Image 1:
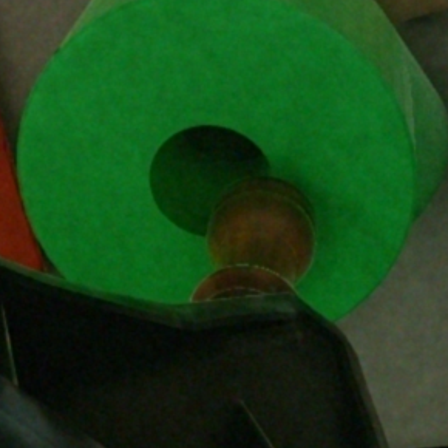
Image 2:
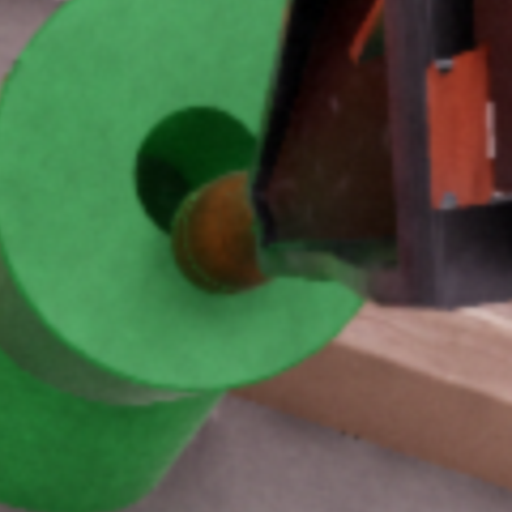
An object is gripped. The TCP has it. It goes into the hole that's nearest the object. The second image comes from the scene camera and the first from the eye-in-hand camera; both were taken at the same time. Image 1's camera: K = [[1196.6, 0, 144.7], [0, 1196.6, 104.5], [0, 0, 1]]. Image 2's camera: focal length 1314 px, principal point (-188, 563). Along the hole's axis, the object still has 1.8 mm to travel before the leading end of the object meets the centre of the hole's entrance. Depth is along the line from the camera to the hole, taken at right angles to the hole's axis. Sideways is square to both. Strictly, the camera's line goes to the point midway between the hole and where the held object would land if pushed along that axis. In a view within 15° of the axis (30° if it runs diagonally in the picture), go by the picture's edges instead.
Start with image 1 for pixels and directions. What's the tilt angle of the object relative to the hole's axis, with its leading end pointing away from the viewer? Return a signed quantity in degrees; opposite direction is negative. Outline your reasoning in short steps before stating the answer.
Leading end at (264, 222)
20 mm back along its center line: (252, 283)
If it were straight, that would be at (253, 283)
The difference has a component of 0.1 px toward the viewer
At about 5.52 px/mm, that's 0.1 / 5.52 = 0.0 mm
Its tail end leans asin(0.0 / 20) = 0° that way
So: 0

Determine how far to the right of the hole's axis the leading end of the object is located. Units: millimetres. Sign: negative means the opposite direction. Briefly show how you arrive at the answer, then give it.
Leading end at (264, 222), hole at (211, 182)
Gap along the axis ≈ 1.8 mm
Pushed straight in, it lands at (265, 217)
Its miss has a component of 60.2 px to the right
Scale that way ≈ 5.86 px/mm
Offset = 60.2 / 5.86 = 10.3 mm
So: 10.3

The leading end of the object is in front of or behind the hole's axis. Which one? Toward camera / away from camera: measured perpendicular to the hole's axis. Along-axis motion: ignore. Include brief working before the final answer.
Image 1: leading end at (264, 222), hole at (211, 182)
Image 2: leading end at (225, 239), hole at (200, 174)
Let g be the gap along the axis, d the offset away from image 1's camera, and s the offset to the right in image 1
s ≈ 10.3 mm
In image 1 it looks 4.0 mm out along the axis: 0.46 g + 0.88 d - 0.05 s = 4.0
In image 2 it looks -1.6 mm out along the axis: 0.4 g - 0.9 d + 0.14 s = -1.6
Solving: g = 1.8 mm, d = 4.2 mm
So: Behind

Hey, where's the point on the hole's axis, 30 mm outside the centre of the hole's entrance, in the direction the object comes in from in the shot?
(186, 273)

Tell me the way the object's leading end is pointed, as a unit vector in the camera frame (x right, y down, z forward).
[0.18, -0.39, 0.90]

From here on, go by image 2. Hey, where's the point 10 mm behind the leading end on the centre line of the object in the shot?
(250, 227)

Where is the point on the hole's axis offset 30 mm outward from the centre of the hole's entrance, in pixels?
(280, 124)

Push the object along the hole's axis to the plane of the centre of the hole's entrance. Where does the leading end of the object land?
(220, 241)
